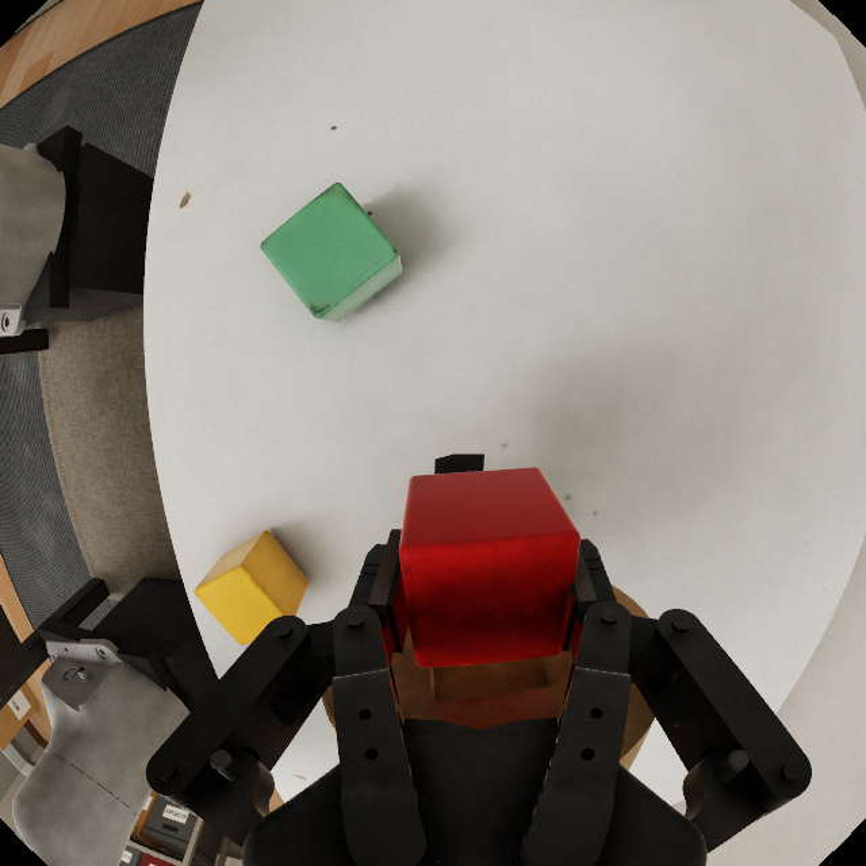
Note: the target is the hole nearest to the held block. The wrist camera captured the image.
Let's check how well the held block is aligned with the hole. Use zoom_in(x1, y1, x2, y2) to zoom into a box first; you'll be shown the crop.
zoom_in(310, 320, 700, 710)
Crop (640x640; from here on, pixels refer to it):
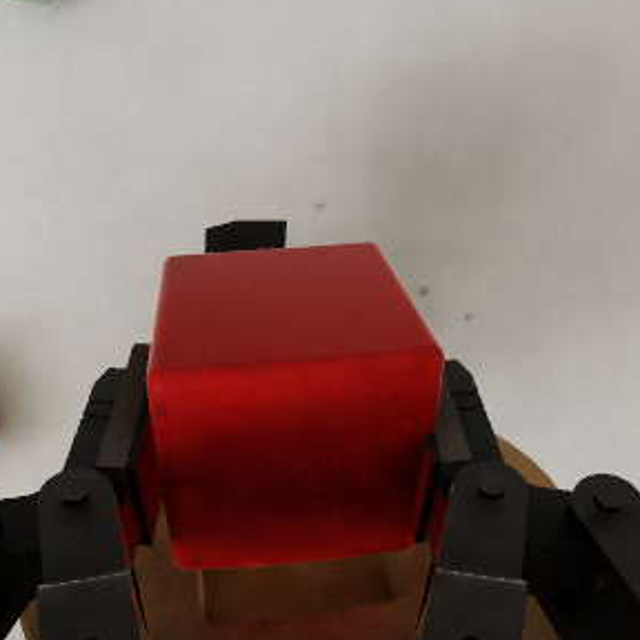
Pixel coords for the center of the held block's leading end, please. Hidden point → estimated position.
(286, 486)
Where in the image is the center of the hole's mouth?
(302, 534)
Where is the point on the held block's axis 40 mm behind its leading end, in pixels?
(284, 331)
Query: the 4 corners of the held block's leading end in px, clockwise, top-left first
(182, 428), (368, 413), (416, 552), (174, 574)
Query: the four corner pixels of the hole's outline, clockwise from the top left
(192, 480), (377, 458), (437, 590), (200, 625)
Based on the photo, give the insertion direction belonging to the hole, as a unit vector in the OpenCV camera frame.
[0.08, 0.97, 0.23]
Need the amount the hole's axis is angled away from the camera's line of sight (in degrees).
45.8°
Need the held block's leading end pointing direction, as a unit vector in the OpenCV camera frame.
[0.07, 0.95, 0.30]
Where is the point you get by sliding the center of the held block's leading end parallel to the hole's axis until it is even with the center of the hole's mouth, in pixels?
(286, 535)
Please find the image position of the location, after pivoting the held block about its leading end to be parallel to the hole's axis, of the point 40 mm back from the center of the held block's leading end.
(281, 324)
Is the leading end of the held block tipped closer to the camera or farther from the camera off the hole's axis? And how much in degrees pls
farther, 4.1°
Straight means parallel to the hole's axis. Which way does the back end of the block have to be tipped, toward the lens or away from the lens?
Away from the lens
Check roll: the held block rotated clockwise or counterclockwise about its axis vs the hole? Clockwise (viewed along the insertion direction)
clockwise
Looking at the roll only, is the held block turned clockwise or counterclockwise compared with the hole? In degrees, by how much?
clockwise, 3.0°
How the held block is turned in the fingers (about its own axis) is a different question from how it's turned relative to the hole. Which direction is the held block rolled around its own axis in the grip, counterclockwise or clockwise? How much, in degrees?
counterclockwise, 5.5°
